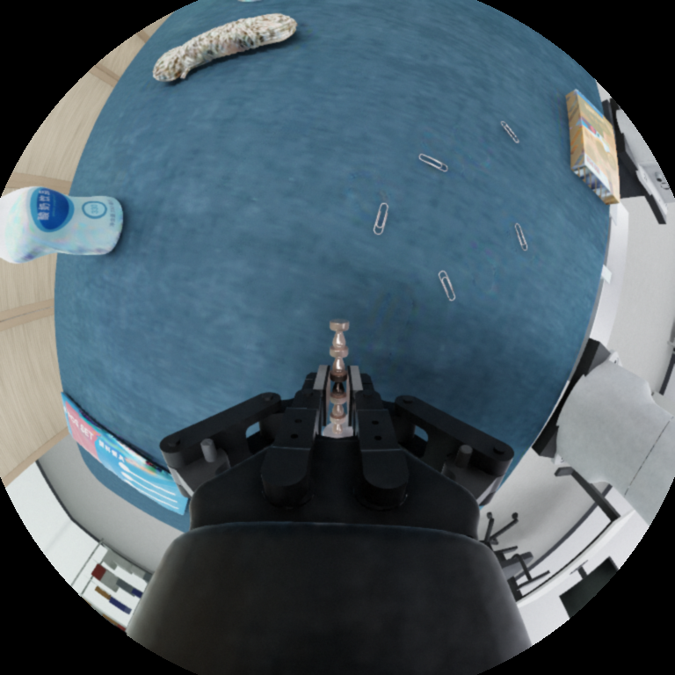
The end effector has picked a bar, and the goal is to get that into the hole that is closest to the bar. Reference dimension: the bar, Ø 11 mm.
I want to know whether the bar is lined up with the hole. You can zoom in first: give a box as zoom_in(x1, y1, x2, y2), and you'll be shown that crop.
zoom_in(280, 380, 380, 480)
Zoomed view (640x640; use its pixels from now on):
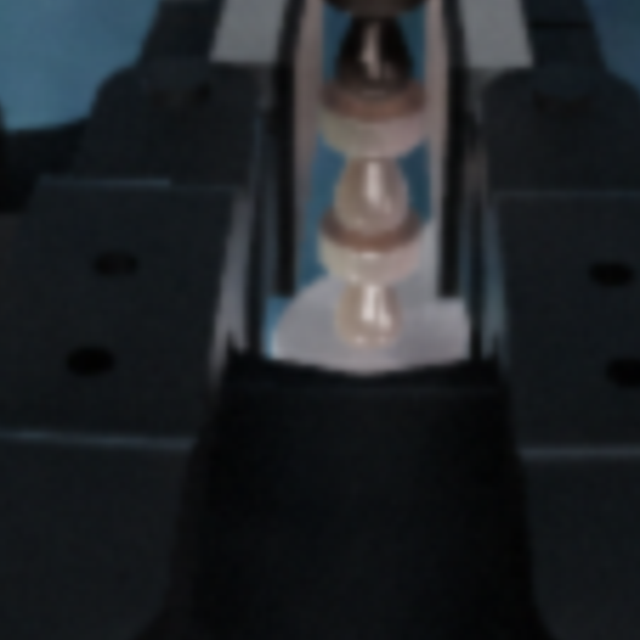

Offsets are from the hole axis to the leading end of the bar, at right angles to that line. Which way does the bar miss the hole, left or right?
left

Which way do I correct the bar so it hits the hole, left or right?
right

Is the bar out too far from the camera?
No

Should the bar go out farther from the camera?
Yes

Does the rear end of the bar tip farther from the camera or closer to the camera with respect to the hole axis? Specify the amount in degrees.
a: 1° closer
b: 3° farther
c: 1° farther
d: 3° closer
d

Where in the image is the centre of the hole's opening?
(428, 336)

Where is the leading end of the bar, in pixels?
(369, 336)

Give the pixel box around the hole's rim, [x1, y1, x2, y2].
[373, 306, 483, 369]

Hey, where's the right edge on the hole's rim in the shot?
(483, 337)

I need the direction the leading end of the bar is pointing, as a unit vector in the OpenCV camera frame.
[-0.01, 0.95, 0.31]

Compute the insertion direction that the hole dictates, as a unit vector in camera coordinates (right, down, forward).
[-0.01, 0.97, 0.26]

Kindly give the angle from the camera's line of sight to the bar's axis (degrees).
50

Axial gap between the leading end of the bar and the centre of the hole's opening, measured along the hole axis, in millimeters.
1.2 mm

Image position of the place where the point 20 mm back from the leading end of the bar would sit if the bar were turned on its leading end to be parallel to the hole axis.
(371, 183)

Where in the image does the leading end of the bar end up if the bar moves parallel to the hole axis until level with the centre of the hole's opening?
(369, 345)
